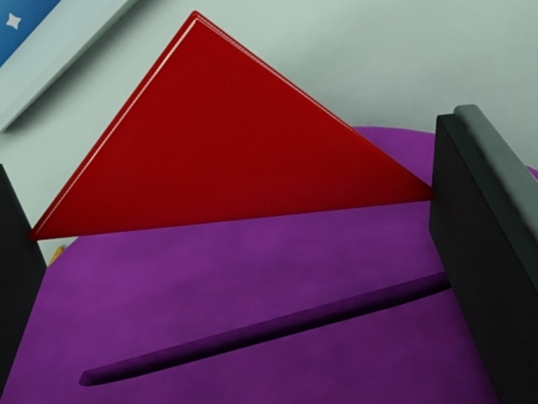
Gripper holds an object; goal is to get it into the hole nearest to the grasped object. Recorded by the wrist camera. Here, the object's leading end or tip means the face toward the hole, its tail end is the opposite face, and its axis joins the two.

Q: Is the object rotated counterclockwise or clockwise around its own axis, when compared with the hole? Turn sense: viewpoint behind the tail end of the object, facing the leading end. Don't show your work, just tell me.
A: Clockwise
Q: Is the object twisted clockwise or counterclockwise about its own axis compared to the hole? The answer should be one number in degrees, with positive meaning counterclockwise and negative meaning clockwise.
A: -3
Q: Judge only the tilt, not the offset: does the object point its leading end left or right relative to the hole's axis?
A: Left
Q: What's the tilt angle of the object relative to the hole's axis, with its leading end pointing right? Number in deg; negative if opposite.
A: -13
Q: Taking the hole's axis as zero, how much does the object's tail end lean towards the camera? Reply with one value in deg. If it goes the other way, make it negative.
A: -6
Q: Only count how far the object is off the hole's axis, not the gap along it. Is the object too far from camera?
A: Yes
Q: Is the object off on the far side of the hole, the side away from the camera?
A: Yes
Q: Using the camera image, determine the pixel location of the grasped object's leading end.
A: (227, 220)
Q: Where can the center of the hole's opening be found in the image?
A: (263, 331)
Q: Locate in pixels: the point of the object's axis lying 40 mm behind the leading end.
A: (196, 22)
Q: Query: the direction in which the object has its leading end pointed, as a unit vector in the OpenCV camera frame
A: [0.14, 0.91, 0.39]
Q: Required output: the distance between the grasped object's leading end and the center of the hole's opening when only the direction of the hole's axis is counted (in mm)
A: 24.5 mm
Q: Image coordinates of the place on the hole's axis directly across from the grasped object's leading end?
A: (226, 250)
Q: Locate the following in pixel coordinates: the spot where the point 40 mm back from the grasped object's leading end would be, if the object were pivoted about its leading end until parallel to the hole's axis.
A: (149, 44)
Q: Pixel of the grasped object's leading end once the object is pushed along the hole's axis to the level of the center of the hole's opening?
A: (263, 300)
